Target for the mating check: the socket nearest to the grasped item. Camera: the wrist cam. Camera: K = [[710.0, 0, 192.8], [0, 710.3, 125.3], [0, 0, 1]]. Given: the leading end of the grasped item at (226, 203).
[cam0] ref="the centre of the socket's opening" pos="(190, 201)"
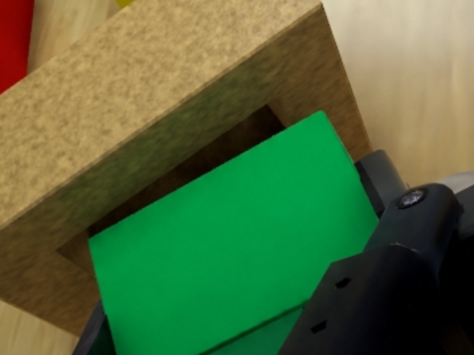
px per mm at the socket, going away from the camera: 2.0
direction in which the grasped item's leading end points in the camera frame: [-0.29, -0.73, 0.62]
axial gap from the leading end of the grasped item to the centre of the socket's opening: 0.9 cm
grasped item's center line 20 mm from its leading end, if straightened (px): (267, 267)
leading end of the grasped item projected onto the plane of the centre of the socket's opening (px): (210, 178)
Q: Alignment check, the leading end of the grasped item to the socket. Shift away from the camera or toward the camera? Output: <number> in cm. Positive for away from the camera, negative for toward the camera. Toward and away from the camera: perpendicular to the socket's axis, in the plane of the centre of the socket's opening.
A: 0.4
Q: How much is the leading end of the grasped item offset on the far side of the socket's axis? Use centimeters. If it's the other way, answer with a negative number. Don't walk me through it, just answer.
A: -0.4
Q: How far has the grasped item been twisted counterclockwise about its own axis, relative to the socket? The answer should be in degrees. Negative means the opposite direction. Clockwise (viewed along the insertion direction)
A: 3.8
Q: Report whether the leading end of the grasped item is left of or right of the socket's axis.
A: right
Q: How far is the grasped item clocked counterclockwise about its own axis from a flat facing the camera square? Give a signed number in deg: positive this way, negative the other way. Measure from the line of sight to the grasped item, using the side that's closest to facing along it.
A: 12.9
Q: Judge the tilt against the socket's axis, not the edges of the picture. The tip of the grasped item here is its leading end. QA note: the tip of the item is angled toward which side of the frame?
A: Right
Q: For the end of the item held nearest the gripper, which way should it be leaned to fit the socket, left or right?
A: right
